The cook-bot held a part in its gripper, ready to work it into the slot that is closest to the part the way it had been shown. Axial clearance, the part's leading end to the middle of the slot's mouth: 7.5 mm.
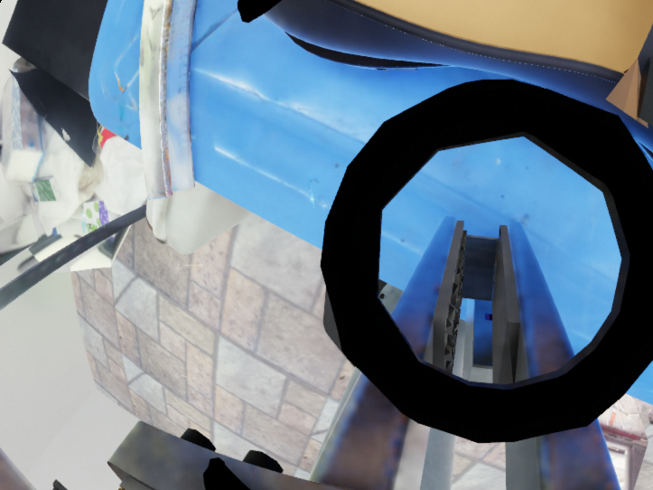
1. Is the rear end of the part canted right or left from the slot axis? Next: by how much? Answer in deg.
left, 4°
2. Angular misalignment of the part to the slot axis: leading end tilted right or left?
right
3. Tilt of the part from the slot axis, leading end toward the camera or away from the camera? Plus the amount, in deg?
away, 1°
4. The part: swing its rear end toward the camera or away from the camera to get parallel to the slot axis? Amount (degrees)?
away, 1°
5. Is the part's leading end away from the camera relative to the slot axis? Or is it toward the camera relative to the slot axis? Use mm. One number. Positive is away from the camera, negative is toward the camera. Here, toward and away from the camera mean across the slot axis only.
-4.8
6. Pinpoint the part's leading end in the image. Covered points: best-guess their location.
(476, 299)
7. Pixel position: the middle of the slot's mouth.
(506, 319)
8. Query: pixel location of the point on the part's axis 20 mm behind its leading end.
(482, 236)
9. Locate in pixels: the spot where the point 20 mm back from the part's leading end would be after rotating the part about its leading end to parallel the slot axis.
(487, 237)
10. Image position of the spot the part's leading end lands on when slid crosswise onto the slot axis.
(511, 299)
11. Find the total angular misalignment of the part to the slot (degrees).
4°
